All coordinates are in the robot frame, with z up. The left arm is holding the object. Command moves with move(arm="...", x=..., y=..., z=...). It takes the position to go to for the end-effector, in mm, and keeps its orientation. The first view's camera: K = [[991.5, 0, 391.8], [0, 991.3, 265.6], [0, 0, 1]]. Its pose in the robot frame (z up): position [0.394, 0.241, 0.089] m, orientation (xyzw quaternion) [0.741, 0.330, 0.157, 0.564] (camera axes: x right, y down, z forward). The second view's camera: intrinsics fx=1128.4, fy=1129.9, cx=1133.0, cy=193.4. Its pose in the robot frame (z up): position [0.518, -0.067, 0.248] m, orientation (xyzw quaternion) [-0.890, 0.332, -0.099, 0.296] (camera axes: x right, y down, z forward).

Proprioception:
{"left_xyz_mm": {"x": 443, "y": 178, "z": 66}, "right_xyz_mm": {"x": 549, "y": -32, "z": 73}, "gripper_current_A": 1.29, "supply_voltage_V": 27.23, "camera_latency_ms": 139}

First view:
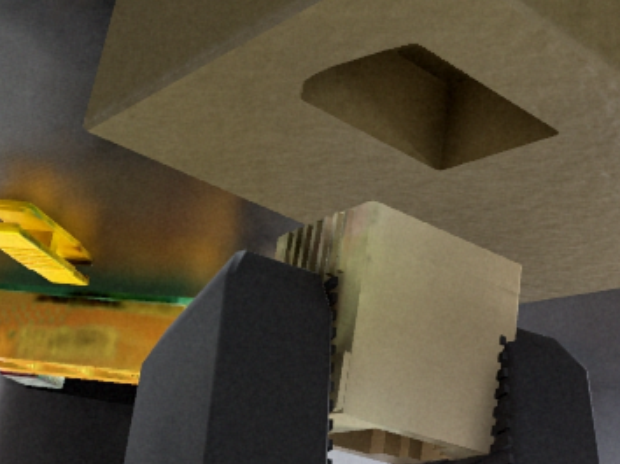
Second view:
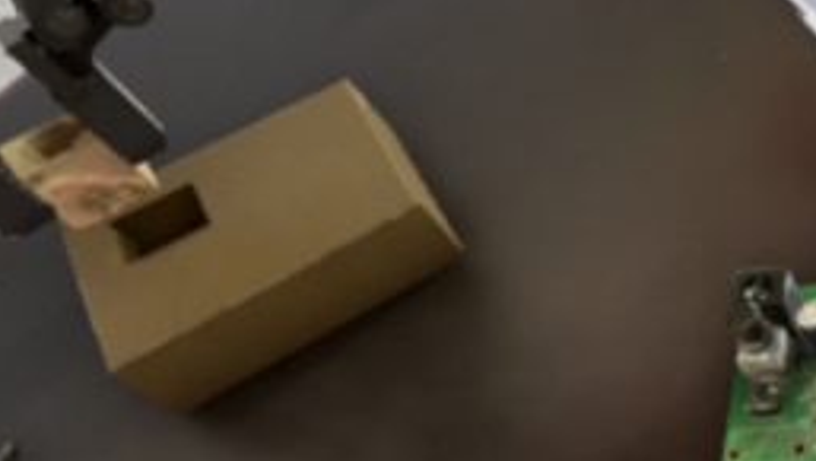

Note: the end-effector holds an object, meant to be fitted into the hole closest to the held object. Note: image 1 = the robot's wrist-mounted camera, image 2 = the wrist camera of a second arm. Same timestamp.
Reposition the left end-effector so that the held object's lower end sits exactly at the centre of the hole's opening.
move(arm="left", x=443, y=178, z=53)
